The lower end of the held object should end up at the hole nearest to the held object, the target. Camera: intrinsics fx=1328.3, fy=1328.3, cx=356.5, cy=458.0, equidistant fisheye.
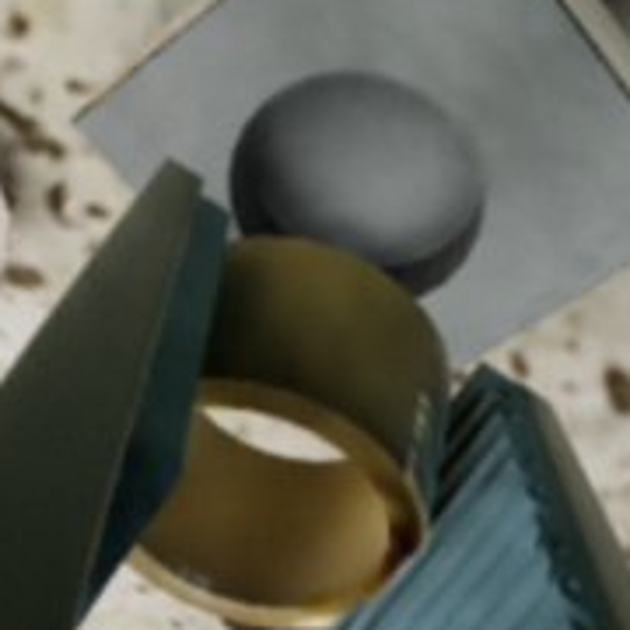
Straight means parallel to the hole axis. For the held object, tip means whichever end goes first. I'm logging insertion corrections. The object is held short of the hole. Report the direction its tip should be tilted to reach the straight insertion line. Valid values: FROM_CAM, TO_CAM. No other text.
FROM_CAM
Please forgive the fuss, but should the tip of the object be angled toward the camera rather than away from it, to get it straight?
No
